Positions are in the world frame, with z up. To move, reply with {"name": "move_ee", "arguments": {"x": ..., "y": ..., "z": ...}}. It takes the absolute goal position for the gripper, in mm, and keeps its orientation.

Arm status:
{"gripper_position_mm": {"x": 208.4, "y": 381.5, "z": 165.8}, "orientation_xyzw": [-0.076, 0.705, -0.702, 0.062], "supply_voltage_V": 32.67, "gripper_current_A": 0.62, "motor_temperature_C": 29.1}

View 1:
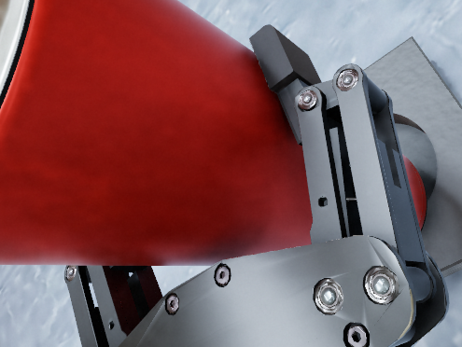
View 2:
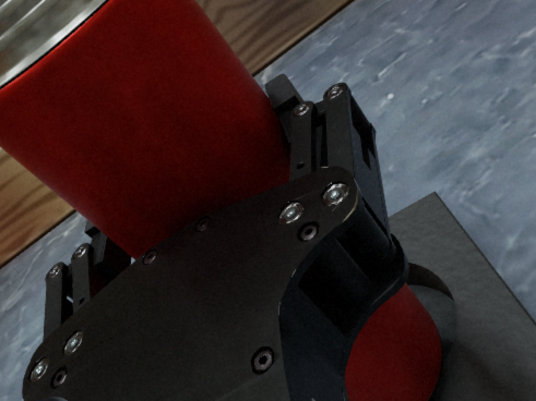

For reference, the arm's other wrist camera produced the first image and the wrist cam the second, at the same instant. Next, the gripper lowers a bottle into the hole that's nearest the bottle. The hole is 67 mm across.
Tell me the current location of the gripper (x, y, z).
{"x": 208.4, "y": 381.5, "z": 165.8}
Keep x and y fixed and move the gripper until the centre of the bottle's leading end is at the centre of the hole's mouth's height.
{"name": "move_ee", "arguments": {"x": 208.4, "y": 381.5, "z": 162.8}}
